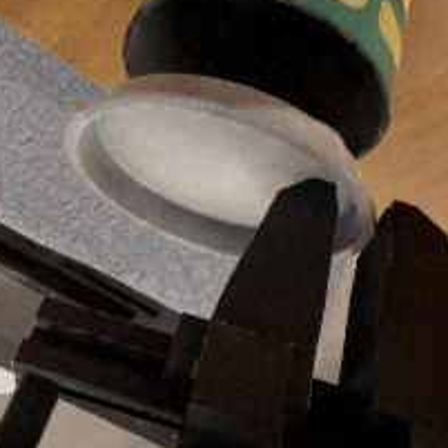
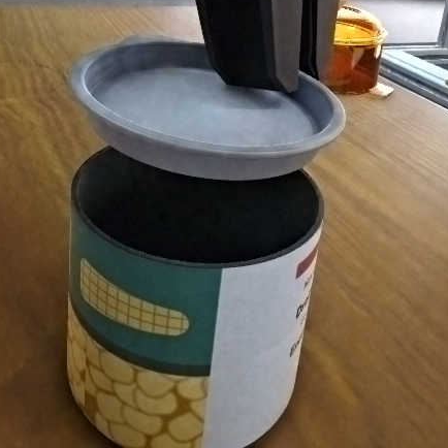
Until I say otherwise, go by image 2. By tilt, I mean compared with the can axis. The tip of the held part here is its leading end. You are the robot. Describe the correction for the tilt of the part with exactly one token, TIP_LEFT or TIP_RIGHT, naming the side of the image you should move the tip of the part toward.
TIP_RIGHT
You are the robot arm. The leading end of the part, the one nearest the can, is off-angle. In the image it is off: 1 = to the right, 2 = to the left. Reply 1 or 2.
2
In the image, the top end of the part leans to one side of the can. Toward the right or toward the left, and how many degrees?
Toward the right, 4°
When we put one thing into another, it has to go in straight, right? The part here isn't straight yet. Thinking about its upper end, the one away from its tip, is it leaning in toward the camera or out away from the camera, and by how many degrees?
In toward the camera, 2 degrees.
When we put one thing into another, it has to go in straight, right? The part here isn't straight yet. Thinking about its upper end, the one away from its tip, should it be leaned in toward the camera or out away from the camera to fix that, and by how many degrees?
Out away from the camera, 2 degrees.
